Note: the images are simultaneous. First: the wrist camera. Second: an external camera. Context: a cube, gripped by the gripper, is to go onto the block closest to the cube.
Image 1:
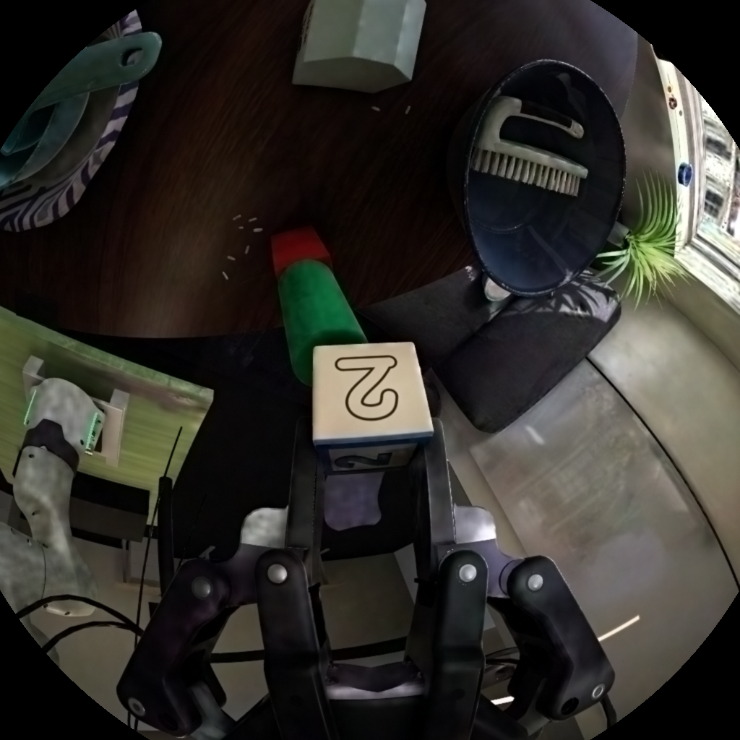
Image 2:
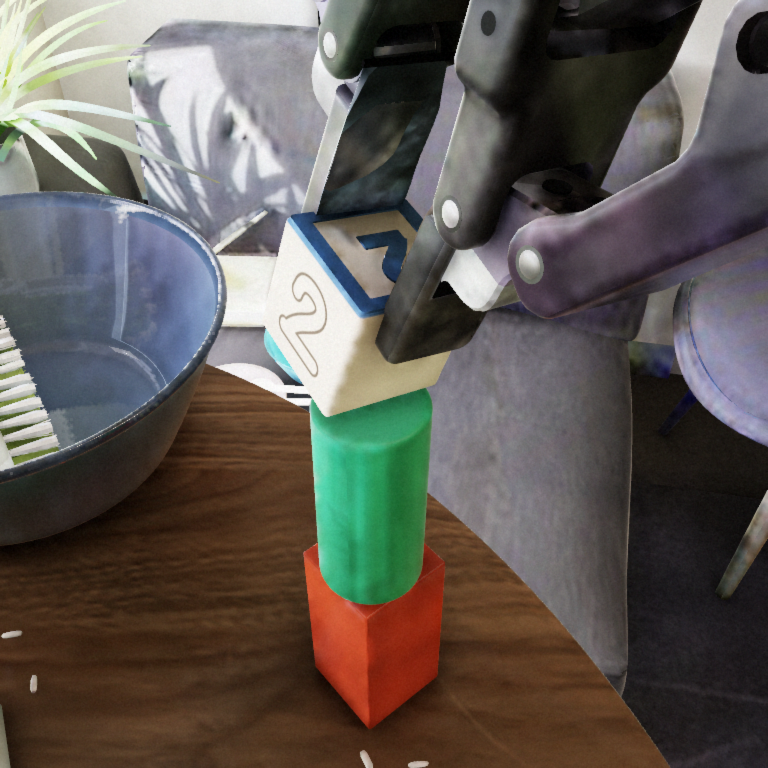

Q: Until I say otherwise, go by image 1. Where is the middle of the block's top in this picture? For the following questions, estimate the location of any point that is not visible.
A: [332, 361]
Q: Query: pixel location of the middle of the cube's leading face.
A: [362, 371]
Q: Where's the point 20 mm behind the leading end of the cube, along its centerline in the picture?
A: [368, 425]
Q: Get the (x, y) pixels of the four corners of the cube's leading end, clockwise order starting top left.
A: [312, 344], [414, 340], [400, 391], [321, 396]
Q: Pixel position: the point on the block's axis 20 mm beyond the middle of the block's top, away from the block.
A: [347, 402]
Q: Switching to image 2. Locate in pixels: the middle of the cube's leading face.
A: [348, 354]
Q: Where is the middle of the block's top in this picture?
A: [371, 401]
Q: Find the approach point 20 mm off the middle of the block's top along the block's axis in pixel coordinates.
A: [369, 334]
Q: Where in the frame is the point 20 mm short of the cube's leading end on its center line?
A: [371, 290]
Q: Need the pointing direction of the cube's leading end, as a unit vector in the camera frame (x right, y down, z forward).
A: [-0.27, 0.66, 0.70]
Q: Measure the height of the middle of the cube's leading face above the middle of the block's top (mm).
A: 8.8
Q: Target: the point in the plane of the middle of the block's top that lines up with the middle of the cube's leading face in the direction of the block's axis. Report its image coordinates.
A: [349, 382]
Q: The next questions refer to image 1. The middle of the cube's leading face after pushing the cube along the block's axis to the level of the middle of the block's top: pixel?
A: [355, 355]
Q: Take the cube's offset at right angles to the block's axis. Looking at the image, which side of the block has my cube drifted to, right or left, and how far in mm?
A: Right, 8.3 mm
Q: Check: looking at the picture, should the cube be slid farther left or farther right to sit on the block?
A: Farther left
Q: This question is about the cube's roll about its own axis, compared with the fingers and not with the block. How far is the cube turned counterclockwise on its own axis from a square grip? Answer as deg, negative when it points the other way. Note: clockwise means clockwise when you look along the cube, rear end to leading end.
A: 1
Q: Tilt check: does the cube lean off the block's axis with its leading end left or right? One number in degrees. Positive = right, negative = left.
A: 15
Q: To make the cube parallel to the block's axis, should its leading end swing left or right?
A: Left
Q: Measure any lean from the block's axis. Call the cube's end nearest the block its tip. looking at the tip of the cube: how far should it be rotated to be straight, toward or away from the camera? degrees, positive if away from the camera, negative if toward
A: +8°
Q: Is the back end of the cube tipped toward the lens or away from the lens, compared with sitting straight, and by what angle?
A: Away from the lens, 8°
